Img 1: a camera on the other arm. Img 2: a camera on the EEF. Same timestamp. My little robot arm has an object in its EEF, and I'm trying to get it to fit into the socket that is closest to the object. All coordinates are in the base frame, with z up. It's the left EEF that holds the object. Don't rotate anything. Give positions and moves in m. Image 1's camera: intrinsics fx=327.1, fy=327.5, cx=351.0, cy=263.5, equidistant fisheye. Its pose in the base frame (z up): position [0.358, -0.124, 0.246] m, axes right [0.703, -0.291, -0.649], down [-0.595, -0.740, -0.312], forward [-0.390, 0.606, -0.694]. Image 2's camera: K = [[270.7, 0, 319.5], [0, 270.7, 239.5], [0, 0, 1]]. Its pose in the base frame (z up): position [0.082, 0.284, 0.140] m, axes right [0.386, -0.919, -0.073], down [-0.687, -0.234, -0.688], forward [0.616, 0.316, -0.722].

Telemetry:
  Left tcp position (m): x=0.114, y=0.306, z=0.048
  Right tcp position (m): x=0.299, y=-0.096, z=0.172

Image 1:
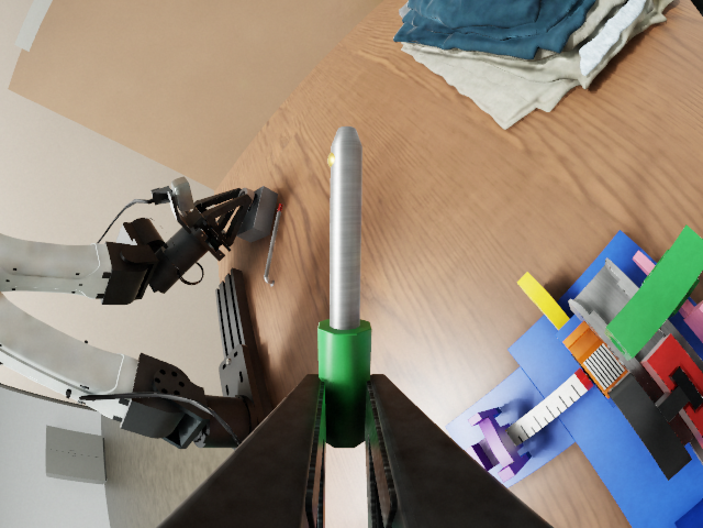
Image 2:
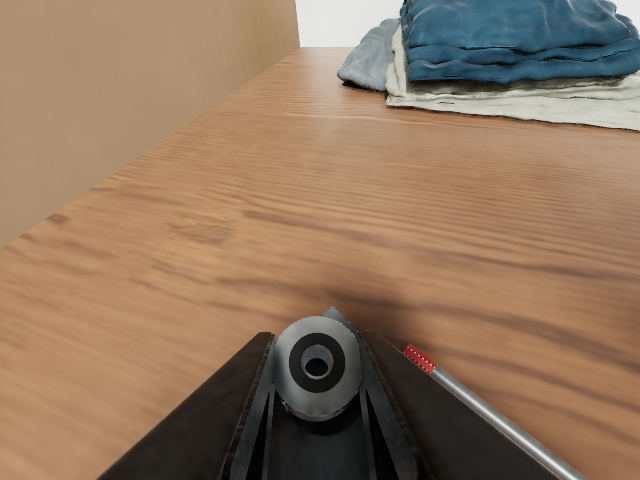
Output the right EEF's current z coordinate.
0.172 m
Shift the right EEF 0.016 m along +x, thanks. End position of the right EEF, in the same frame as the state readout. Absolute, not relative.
x=0.315, y=-0.096, z=0.172
